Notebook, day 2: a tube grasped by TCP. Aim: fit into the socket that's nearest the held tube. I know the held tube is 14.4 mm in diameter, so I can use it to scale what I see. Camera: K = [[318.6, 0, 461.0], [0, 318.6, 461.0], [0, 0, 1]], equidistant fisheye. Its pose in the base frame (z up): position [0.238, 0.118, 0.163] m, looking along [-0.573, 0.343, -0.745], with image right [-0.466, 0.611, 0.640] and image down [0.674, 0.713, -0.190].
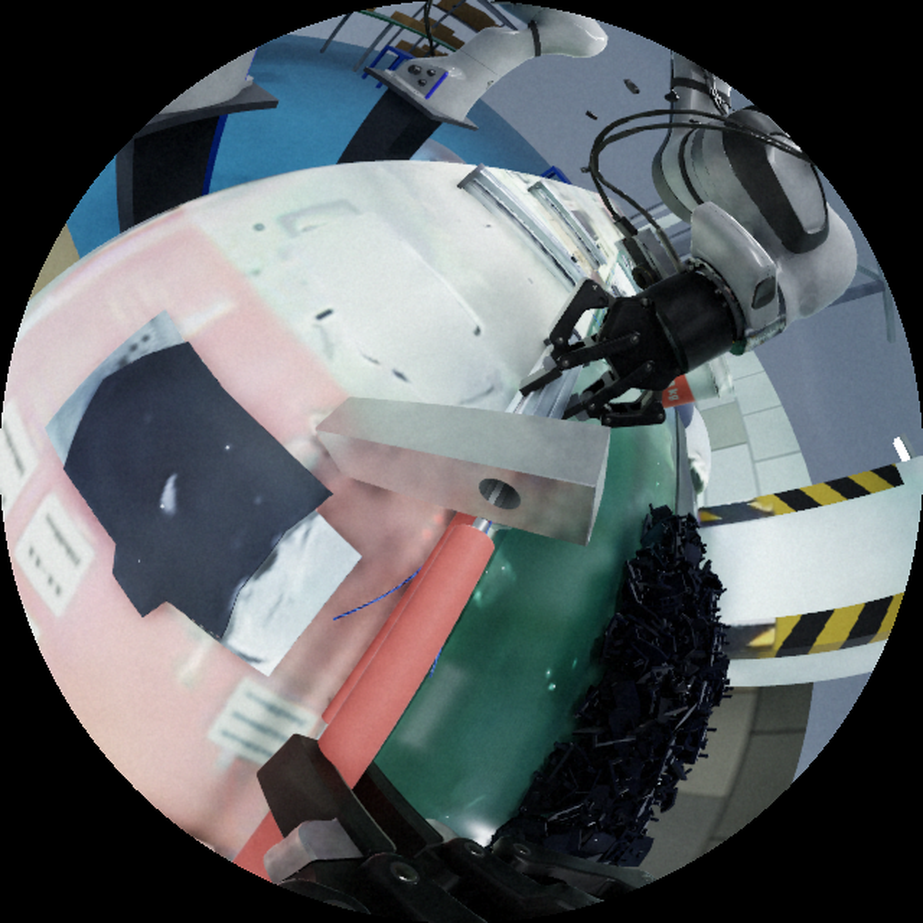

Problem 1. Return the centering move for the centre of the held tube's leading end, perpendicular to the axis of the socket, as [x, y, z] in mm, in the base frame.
[0.0, -1.5, 2.9]

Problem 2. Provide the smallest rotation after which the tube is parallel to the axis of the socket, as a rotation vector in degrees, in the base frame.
[0, 1, 0]

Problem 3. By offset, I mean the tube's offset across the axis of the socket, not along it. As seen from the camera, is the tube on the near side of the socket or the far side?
far

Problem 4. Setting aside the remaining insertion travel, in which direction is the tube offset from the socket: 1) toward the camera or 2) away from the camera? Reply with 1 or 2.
2

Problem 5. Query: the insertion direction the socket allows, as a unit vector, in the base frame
[-1.00, 0.00, 0.00]

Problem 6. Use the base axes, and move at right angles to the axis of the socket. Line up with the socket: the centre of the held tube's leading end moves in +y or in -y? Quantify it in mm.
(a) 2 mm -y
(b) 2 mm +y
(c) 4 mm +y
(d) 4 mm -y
a

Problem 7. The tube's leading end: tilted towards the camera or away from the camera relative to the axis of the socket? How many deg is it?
0°

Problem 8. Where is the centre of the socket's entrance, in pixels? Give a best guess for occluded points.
(499, 494)

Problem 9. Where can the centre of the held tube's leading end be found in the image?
(483, 521)

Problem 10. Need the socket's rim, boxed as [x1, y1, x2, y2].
[478, 478, 520, 509]

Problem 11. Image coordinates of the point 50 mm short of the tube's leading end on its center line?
(402, 660)

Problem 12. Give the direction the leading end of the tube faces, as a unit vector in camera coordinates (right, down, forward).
[0.45, -0.68, 0.58]

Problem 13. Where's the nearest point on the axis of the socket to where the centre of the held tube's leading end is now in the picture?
(486, 517)

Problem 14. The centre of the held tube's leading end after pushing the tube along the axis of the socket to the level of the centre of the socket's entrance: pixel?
(495, 498)
